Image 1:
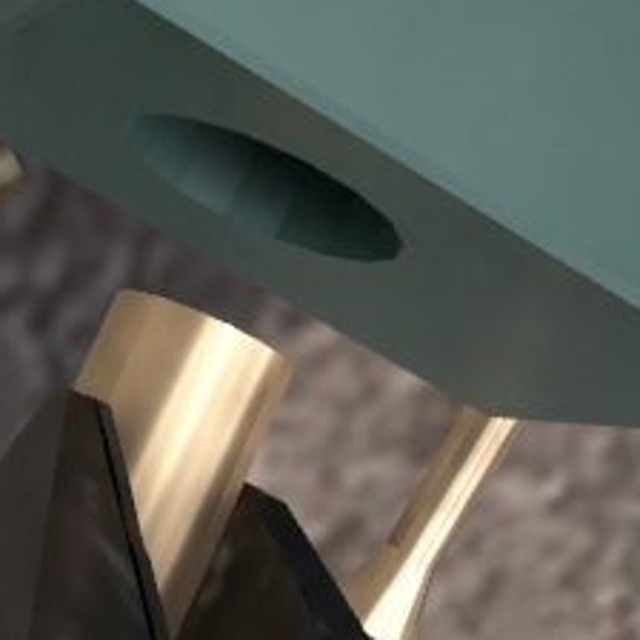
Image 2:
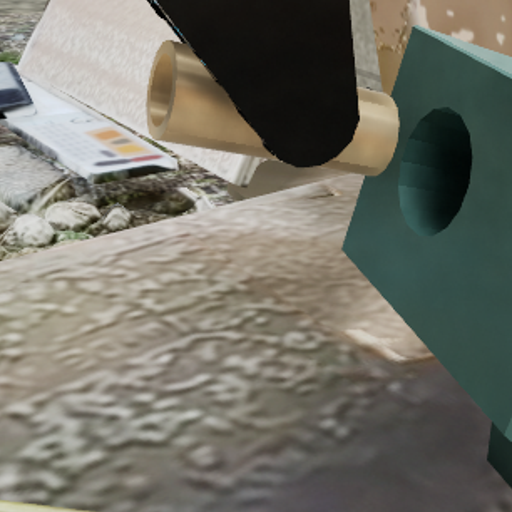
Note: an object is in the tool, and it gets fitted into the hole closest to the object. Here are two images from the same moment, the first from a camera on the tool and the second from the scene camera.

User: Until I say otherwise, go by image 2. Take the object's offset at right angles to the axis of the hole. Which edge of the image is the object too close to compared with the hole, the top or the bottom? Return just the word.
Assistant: top
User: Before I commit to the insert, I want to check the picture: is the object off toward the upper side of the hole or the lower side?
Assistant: It's off toward the upper side in the picture.
